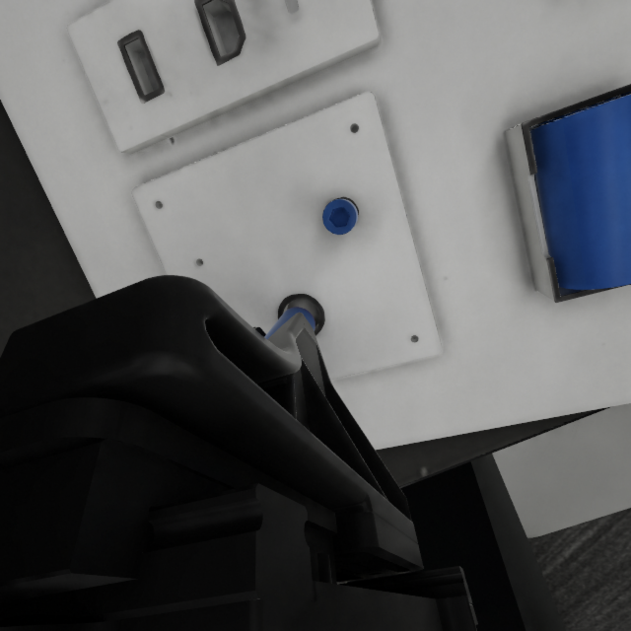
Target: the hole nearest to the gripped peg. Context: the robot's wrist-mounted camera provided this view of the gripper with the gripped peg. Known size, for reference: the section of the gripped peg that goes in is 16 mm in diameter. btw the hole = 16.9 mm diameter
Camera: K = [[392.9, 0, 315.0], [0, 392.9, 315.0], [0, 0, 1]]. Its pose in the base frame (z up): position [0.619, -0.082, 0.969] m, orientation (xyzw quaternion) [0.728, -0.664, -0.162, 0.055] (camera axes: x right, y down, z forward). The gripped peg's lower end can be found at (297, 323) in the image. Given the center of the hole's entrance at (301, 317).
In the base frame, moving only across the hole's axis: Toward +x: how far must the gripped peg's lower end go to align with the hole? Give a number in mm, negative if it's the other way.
+2.0
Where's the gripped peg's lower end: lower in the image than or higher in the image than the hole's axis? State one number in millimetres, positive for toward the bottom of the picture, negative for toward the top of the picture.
+1.9
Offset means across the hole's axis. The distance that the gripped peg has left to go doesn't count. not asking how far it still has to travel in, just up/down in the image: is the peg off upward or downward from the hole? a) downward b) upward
a
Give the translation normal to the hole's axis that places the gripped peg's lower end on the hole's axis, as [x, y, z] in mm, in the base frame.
[2.0, -0.6, 0.0]
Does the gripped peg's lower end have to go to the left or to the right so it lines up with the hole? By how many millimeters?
right, 0.8 mm
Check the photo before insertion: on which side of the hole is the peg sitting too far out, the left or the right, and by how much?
The left, 0.8 mm
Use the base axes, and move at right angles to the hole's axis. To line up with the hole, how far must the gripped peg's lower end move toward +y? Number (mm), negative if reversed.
-0.6
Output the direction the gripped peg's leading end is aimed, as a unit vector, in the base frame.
[-0.02, 0.01, -1.00]
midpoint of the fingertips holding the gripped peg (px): (280, 327)
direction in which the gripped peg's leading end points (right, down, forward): [0.15, -0.28, 0.95]
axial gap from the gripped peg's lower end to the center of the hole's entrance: 4.2 mm
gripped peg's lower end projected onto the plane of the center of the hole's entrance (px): (299, 321)
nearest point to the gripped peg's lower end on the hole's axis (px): (299, 319)
